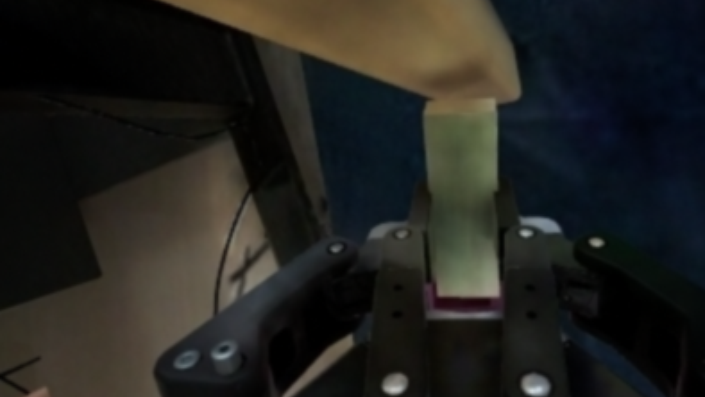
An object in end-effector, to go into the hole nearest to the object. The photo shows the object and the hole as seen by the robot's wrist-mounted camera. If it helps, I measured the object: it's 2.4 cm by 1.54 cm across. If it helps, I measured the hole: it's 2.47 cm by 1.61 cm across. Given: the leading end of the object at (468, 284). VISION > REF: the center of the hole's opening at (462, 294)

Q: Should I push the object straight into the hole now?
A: Not yet. Roll the object 5 degrees anticlockwise, as seen from its rear end. Move the object 3 mm to the left and 3 mm away from the viewer. Then guide it straight in.

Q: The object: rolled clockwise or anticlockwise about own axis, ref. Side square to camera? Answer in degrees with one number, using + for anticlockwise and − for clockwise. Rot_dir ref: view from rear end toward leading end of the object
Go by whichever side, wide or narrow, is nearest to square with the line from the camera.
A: -3

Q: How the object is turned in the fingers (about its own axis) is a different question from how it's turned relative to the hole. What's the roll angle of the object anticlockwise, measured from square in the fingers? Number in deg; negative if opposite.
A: -2

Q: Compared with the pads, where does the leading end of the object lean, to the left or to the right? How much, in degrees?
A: 0 degrees

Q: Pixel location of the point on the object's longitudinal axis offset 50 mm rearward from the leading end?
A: (463, 173)

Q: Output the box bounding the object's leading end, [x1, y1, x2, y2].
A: [437, 273, 499, 298]

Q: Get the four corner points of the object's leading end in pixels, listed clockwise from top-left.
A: (440, 273), (498, 273), (499, 298), (437, 297)

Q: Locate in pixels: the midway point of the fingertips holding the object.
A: (464, 201)

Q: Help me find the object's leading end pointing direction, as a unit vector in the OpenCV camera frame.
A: [0.08, 0.91, 0.41]

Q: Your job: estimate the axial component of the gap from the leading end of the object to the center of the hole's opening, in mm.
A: 7 mm

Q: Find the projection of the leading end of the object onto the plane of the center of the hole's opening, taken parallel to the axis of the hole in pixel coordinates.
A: (469, 298)
